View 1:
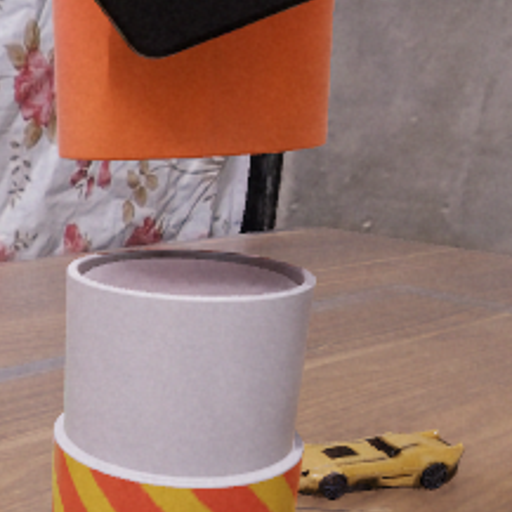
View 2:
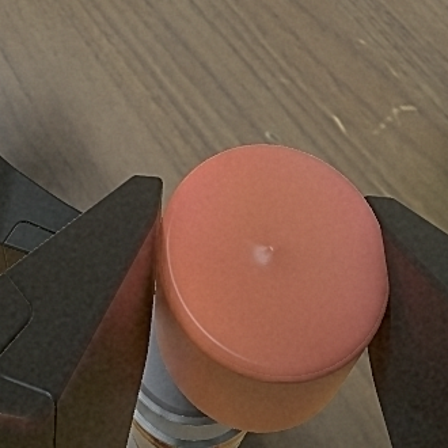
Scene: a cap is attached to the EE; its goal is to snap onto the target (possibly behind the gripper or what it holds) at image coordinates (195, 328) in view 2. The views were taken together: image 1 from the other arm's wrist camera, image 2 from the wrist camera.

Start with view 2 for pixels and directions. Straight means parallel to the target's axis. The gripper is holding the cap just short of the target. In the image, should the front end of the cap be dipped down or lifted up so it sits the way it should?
up
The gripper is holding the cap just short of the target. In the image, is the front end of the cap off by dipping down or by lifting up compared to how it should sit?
down
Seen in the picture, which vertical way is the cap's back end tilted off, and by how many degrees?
Up, 4.1°
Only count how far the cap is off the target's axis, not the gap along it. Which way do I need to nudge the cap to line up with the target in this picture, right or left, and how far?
Left, 7.7 mm
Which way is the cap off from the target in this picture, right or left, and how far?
Right, 7.7 mm
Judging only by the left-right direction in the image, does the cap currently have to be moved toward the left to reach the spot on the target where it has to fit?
Yes
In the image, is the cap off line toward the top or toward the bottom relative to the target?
Toward the bottom
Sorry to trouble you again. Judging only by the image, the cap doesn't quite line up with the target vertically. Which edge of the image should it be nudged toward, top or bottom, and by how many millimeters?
Top, 0.7 mm
